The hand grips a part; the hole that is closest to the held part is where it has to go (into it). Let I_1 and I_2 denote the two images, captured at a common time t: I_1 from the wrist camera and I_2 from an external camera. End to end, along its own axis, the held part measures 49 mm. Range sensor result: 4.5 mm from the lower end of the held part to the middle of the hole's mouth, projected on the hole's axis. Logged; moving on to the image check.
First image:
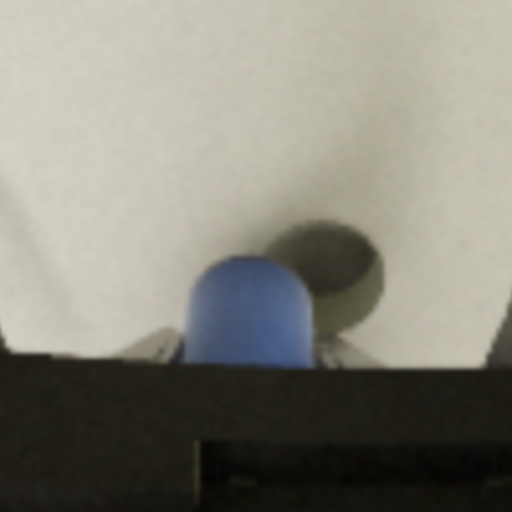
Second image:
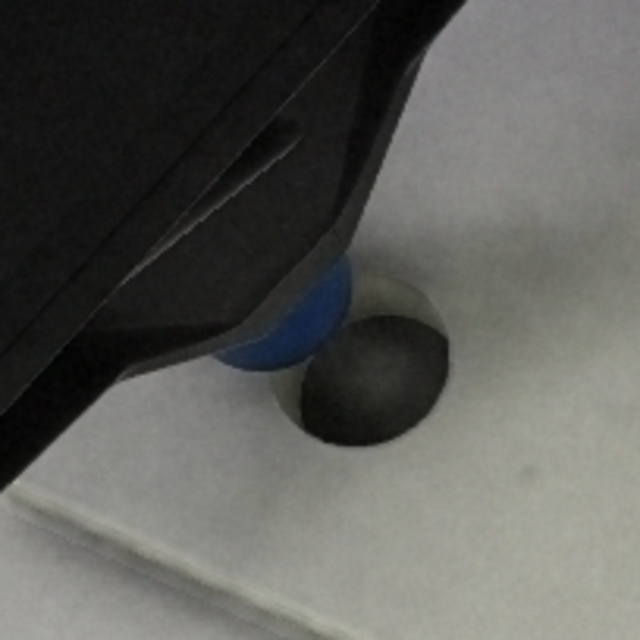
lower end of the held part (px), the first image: x=249, y=309
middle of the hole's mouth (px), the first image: x=320, y=279
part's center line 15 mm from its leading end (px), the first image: x=246, y=357
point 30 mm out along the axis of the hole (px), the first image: x=326, y=379
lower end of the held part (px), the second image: x=266, y=289
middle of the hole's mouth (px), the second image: x=359, y=357
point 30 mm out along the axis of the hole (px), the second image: x=292, y=254
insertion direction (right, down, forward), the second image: [0.12, 0.26, 0.96]
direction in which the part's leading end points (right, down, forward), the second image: [0.10, 0.26, 0.96]
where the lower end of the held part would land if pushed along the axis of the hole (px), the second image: x=277, y=303
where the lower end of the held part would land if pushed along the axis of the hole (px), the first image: x=249, y=296
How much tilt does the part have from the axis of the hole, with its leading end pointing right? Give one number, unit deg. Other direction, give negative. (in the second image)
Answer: -1
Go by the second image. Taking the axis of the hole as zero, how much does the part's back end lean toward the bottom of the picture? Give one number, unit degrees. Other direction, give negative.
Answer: 0
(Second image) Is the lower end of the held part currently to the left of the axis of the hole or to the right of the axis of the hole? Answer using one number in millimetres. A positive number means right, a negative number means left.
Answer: -7.9
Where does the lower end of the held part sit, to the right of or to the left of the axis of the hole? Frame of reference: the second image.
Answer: left
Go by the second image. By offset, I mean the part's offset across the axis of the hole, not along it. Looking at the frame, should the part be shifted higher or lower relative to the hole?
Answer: Lower
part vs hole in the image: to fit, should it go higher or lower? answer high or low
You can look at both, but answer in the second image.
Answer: low
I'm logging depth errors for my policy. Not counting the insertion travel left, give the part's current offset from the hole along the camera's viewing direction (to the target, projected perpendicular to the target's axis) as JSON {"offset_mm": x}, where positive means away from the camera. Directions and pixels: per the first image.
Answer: {"offset_mm": 2.5}
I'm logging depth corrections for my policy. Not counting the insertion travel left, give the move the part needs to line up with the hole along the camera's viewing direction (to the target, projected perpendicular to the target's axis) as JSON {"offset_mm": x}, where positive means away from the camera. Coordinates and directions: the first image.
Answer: {"offset_mm": -2.5}
